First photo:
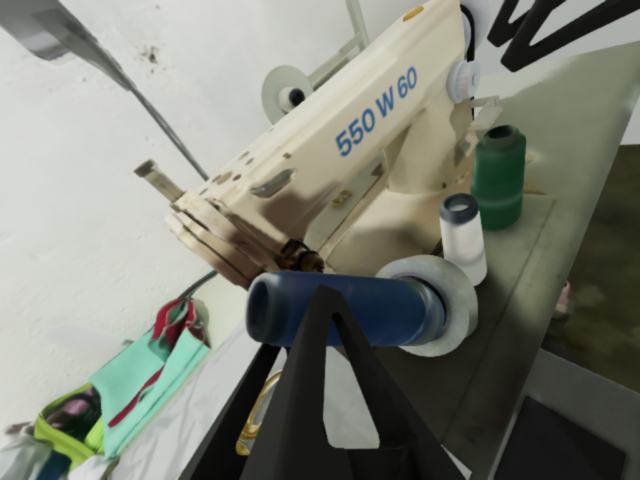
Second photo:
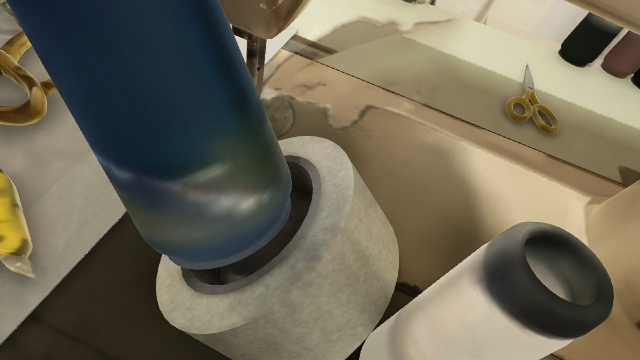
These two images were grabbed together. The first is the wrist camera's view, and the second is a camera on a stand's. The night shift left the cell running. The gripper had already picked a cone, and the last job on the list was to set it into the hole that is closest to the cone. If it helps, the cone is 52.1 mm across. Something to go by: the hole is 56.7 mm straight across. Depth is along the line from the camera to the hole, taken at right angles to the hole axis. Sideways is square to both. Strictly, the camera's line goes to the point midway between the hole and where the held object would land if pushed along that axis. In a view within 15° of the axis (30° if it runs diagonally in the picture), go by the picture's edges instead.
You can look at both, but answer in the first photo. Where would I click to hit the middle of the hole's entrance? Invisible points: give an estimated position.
x=411, y=306

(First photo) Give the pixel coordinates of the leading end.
x=416, y=311

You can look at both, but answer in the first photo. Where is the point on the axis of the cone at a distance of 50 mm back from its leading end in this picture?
x=381, y=310

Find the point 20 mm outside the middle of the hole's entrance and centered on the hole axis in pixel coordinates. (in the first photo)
x=403, y=312

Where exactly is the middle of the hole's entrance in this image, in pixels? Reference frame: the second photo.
x=247, y=216

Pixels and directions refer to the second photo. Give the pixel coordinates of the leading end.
x=228, y=219

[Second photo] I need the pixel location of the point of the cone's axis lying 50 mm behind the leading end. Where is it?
x=164, y=86

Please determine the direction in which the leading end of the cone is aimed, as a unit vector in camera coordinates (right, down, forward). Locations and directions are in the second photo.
[0.23, 0.81, 0.54]

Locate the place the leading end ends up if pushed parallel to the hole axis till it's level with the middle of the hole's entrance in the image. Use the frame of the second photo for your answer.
x=241, y=230

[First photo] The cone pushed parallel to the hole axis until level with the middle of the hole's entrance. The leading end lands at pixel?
x=419, y=309

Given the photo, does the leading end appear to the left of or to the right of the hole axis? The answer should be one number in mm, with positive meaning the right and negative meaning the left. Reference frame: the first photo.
6.6

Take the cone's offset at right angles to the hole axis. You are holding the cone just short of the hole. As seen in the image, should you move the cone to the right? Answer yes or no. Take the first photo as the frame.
No

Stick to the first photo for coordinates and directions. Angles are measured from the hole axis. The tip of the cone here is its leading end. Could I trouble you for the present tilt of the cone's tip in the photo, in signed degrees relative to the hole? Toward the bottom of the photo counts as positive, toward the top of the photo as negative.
+14°

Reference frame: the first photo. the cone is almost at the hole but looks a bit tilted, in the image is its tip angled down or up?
its tip is angled down.

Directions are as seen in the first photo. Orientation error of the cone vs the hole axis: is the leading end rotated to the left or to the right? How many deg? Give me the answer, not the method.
right, 10°

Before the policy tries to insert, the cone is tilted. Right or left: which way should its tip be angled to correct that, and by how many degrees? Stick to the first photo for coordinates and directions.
Left, 10 degrees

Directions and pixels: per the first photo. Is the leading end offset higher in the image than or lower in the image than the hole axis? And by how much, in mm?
lower, 1.1 mm

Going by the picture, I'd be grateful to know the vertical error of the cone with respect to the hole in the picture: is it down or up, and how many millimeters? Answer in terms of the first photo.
Down, 1.1 mm

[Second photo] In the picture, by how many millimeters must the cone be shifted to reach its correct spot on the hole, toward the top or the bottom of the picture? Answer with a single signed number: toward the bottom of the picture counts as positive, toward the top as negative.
-5.5 mm

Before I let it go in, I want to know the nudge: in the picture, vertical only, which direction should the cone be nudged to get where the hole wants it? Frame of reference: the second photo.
Up
